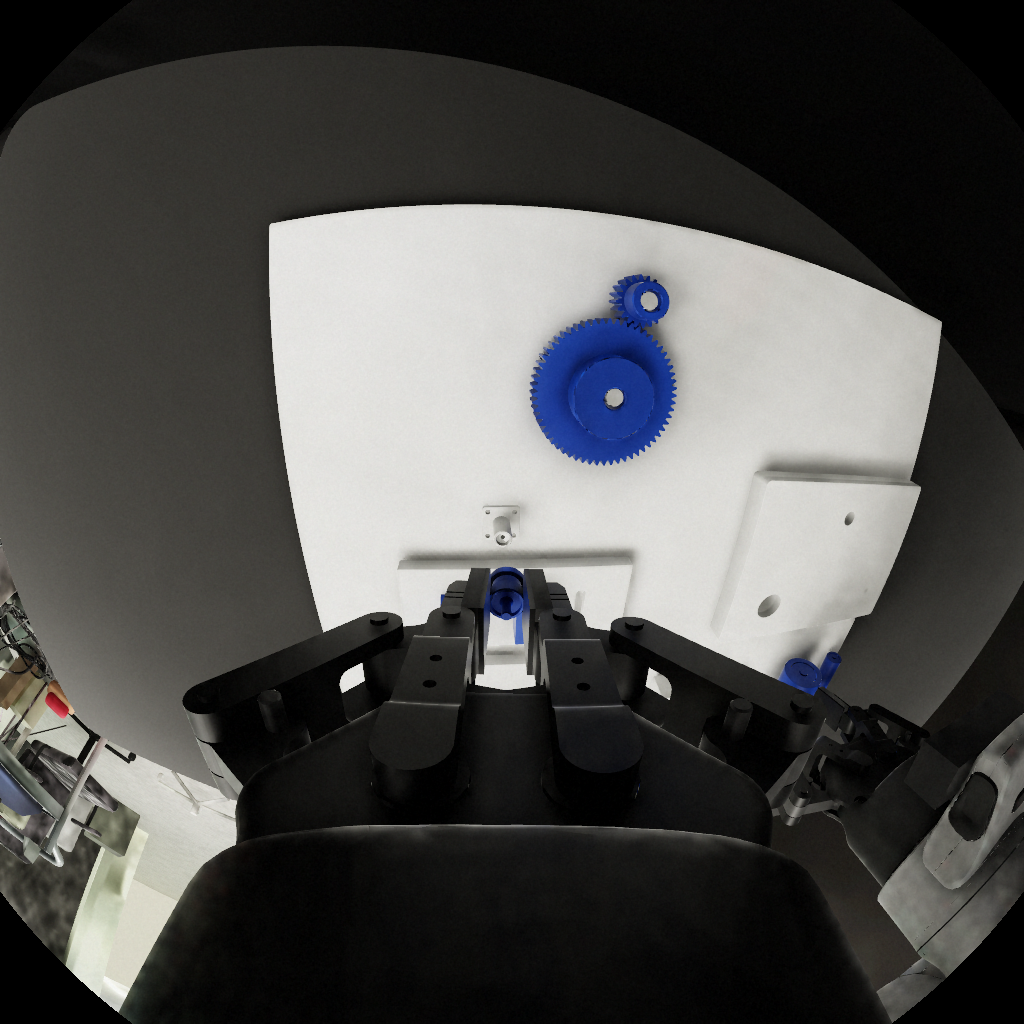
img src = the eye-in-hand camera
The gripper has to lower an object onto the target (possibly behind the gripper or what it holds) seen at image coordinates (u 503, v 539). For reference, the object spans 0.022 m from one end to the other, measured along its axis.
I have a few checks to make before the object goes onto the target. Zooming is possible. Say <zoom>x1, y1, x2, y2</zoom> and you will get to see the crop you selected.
<zoom>430, 470, 590, 630</zoom>
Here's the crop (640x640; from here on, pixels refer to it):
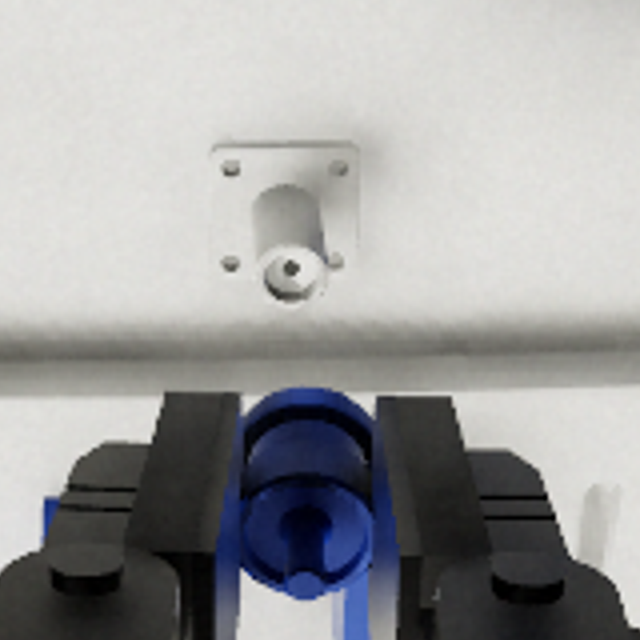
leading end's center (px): (307, 449)
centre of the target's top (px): (292, 277)
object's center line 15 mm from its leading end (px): (305, 537)
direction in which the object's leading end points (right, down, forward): [0.00, -0.38, 0.93]
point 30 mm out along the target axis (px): (311, 433)
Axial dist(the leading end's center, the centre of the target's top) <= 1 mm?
no
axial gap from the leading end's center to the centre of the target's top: 2.9 cm
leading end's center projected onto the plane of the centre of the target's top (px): (289, 298)
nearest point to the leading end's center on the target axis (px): (310, 427)
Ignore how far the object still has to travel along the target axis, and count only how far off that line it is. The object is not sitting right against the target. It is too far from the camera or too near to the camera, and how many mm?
Too far from the camera, by 3 mm.
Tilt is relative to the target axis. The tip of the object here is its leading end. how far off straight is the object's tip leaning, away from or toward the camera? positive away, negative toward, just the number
+4°
